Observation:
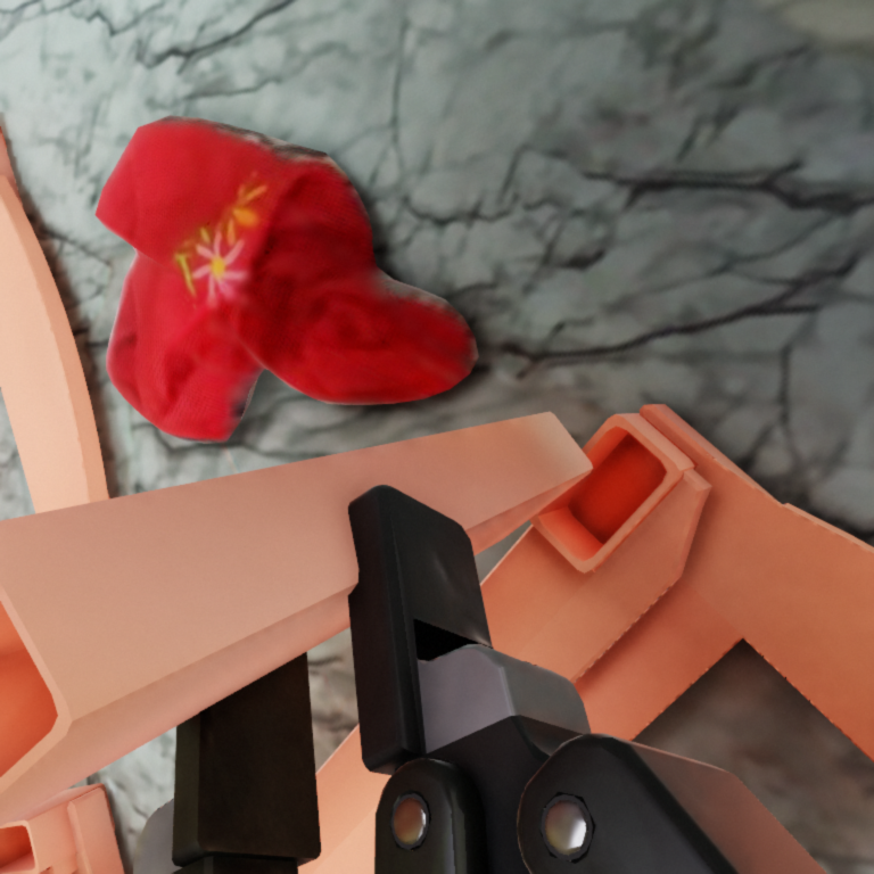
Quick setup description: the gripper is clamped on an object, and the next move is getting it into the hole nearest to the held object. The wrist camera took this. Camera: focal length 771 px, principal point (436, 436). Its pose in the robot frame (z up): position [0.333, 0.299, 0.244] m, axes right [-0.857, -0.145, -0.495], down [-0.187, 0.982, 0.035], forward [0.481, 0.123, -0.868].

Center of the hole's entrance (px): (599, 494)
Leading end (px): (522, 478)
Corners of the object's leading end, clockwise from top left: (455, 486), (550, 408), (595, 468), (496, 544)
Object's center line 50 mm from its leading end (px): (442, 510)
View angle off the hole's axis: 19 degrees
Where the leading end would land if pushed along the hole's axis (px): (538, 474)
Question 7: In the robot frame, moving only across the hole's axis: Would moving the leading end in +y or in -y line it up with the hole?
+y
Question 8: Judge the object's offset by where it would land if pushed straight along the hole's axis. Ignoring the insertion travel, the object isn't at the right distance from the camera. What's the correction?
Bring it closer to the camera.
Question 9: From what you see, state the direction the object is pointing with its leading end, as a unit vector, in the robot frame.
[0.07, -0.05, -1.00]
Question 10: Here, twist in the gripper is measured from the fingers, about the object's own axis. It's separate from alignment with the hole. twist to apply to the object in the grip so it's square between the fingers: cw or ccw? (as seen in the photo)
cw
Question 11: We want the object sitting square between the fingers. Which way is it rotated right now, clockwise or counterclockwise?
Right now it's rotated counterclockwise, by 6°.
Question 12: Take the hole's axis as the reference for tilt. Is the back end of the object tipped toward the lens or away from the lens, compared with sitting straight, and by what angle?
Toward the lens, 2°
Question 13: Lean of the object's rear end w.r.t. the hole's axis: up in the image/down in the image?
Down
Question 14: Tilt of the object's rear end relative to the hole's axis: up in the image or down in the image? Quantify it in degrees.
Down, 4 degrees
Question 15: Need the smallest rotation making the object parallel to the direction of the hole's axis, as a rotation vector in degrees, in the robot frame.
[3, 4, 0]
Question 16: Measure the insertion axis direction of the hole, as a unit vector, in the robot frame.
[0.00, 0.00, -1.00]
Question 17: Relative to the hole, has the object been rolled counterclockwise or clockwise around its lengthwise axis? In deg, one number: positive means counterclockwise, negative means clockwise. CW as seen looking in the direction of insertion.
-11
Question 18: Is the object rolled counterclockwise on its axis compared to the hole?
No
